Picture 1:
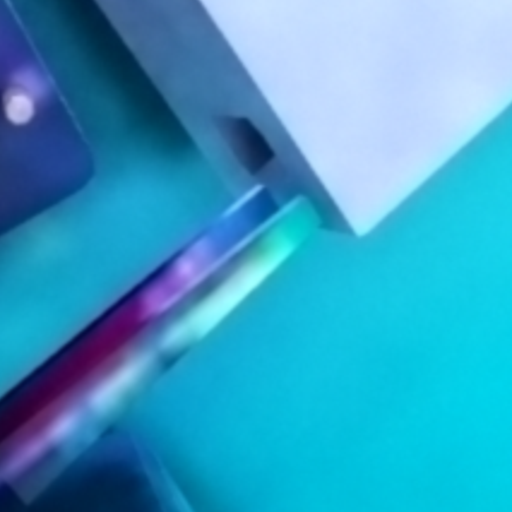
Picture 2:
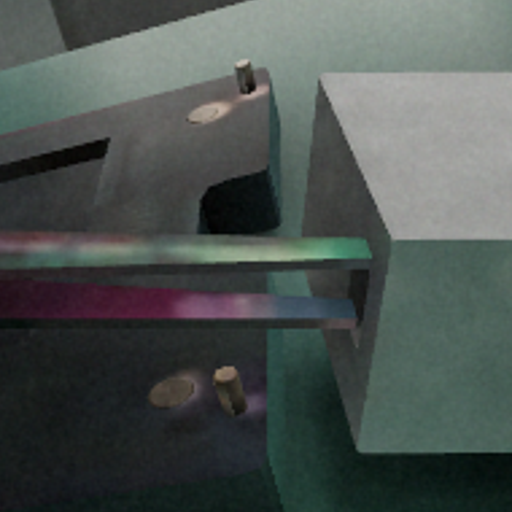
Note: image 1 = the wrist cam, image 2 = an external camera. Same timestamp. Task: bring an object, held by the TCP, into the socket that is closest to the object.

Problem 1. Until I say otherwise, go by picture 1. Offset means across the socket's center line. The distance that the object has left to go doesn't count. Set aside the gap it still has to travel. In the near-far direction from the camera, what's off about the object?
It's too near the camera.
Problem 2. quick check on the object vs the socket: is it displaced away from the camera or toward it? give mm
toward the camera, 1.8 mm
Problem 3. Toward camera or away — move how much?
1.8 mm away from the camera.
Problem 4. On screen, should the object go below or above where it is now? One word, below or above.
above
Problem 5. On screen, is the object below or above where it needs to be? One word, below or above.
below
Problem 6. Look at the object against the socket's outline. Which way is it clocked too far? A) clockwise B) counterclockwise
A
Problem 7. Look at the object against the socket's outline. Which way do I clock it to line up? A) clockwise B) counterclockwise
B
